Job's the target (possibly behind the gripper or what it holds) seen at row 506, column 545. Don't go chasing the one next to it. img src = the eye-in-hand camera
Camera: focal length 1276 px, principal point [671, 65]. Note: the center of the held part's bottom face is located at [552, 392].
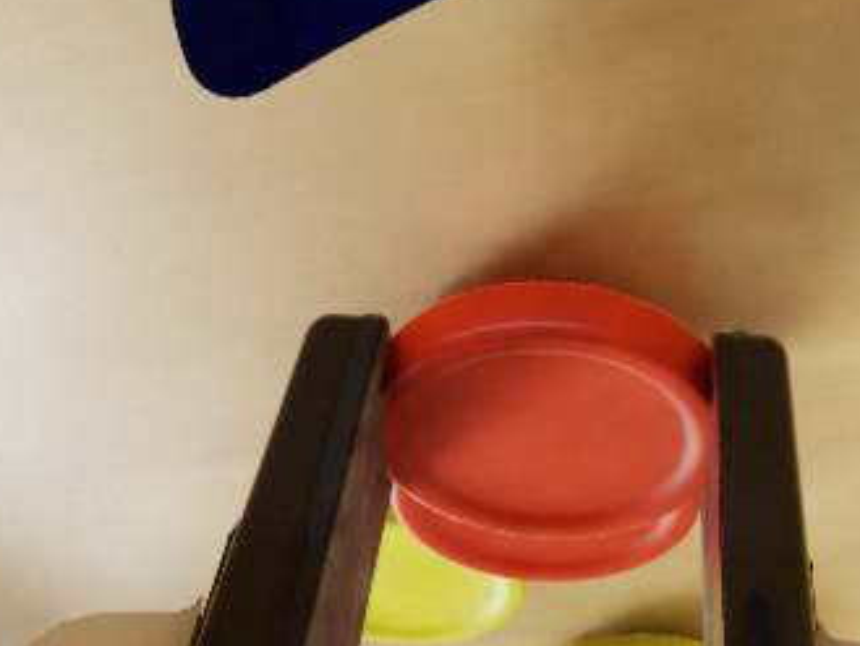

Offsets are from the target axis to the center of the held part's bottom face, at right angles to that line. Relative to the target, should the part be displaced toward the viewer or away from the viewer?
Away from the viewer

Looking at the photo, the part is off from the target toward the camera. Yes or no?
Yes

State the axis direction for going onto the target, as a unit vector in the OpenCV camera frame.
[0.00, -0.64, 0.77]

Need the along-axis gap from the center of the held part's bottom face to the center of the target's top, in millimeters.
0.3

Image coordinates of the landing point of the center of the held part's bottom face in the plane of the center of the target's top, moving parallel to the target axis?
[552, 389]

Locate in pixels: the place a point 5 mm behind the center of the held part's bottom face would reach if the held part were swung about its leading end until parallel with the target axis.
[548, 439]
